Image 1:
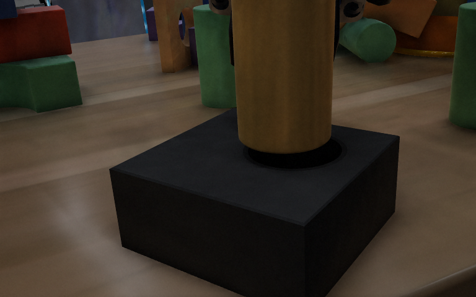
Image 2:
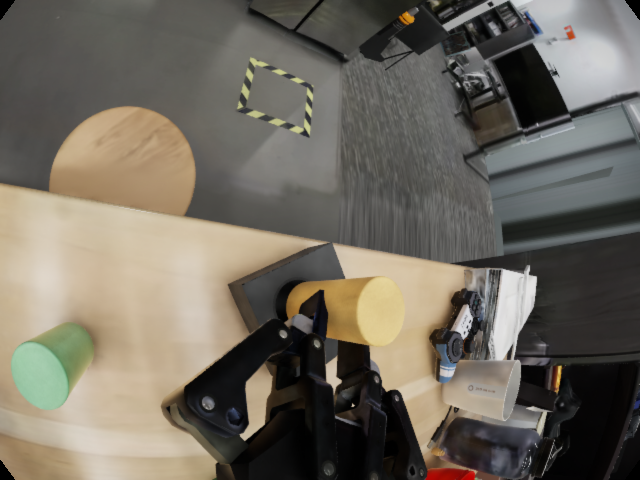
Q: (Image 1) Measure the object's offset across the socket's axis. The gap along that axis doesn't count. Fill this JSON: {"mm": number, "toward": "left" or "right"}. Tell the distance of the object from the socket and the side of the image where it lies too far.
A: {"mm": 4.0, "toward": "left"}
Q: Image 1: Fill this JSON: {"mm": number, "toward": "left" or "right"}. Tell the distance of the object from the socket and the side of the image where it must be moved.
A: {"mm": 4.0, "toward": "right"}
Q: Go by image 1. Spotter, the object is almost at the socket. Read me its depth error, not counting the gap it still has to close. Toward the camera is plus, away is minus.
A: +1.5 mm
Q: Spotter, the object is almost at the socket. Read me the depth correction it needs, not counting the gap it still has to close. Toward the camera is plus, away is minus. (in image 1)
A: -1.5 mm
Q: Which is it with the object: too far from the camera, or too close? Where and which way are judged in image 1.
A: Too close to the camera, 1.5 mm.
